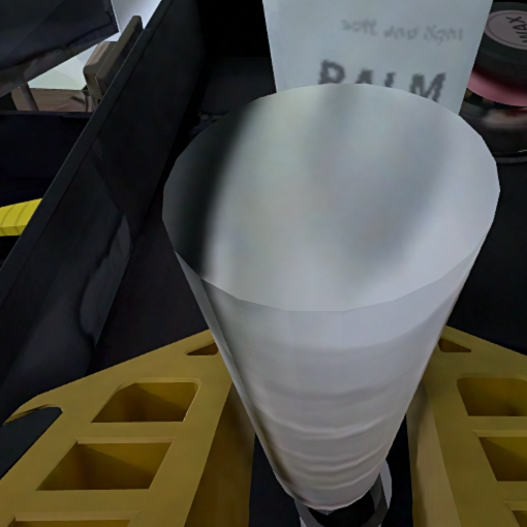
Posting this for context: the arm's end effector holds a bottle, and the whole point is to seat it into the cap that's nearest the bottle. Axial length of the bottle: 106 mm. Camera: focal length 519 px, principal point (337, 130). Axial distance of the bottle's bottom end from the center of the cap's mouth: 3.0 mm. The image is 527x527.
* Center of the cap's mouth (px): (342, 483)
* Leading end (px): (325, 470)
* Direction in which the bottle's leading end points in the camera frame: [-0.02, 0.72, 0.69]
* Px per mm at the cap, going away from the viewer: 4.9
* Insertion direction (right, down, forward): [-0.02, 0.77, 0.64]
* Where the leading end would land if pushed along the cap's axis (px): (325, 474)
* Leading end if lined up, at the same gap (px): (342, 479)
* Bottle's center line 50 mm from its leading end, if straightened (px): (327, 372)
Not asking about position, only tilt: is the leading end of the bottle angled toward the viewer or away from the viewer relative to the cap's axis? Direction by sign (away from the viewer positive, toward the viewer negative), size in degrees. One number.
+3.6
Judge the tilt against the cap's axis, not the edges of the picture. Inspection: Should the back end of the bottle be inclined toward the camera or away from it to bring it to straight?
The back end should be inclined 3.6° away from the camera.
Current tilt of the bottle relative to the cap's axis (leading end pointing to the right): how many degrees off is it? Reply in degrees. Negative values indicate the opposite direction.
-0.4
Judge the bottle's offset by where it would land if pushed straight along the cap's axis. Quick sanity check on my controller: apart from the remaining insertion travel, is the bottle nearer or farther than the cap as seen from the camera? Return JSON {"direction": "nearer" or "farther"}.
{"direction": "farther"}
